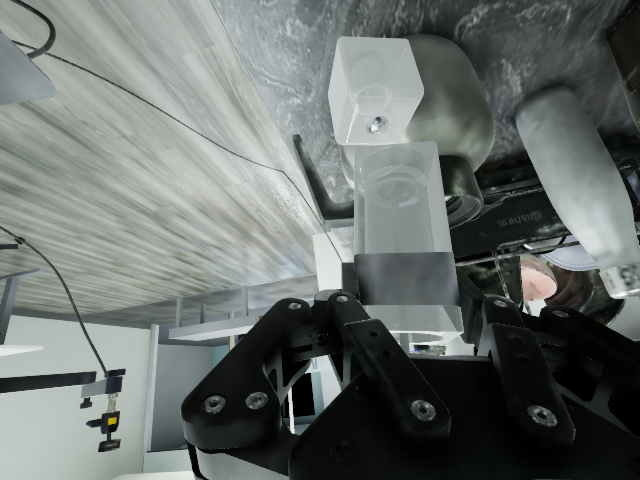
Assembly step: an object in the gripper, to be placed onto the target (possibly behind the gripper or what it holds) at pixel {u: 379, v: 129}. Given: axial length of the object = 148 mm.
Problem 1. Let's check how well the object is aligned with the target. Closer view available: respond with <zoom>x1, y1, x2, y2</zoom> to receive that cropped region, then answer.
<zoom>310, 90, 460, 240</zoom>
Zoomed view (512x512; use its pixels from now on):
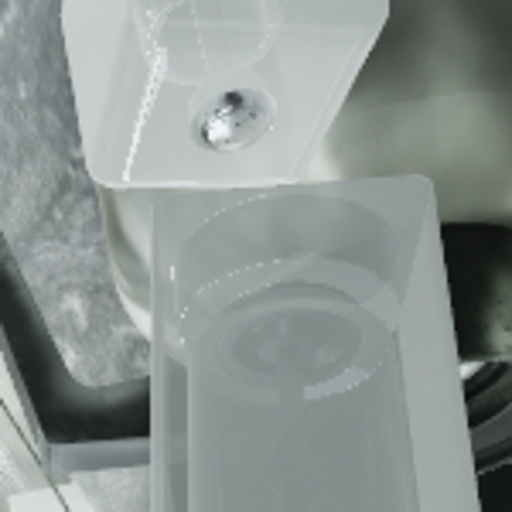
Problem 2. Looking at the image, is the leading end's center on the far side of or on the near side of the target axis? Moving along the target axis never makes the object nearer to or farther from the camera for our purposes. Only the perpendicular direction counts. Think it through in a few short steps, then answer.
Leading end at [283, 268], target at [236, 134]
Gap along the axis ≈ 22.4 mm
Pushed straight on, it lands at [259, 172]
Its miss has a component of 43.2 px to the far side
Scale that way ≈ 3.31 px/mm
Offset = 43.2 / 3.31 = 13.1 mm
Answer: Far side
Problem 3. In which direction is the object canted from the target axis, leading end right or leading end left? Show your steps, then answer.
Leading end at [283, 268]
30 mm back along its center line: [292, 406]
If it were straight, that would be at [317, 410]
The difference has a component of 23.9 px left
At about 5.86 px/mm, that's 23.9 / 5.86 = 4.1 mm
Its rear end leans asin(4.1 / 30) = 8° that way, so its leading end points right
Answer: Right
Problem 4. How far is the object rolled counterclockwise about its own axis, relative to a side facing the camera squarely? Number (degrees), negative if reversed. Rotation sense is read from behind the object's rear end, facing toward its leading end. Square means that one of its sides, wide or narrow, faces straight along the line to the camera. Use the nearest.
-5
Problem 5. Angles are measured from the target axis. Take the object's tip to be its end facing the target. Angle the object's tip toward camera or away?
toward
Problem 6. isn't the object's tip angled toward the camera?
no
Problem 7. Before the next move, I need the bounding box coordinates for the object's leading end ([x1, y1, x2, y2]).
[149, 169, 435, 344]
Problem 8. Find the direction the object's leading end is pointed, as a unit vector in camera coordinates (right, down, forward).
[0.04, -0.91, 0.42]
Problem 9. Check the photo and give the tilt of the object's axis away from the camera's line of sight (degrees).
53°
